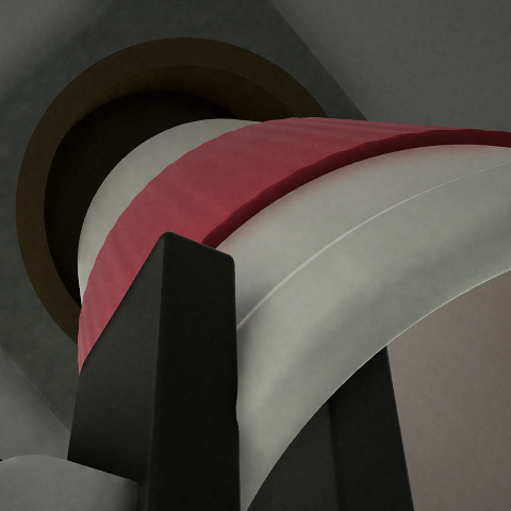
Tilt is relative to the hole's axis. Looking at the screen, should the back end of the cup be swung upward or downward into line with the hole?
upward

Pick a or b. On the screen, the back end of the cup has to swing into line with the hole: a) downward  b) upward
b

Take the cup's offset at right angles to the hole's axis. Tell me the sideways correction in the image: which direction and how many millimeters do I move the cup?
Left, 2.9 mm

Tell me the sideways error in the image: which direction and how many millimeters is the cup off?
Right, 2.9 mm

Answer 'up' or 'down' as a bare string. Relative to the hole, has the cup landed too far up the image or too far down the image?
down
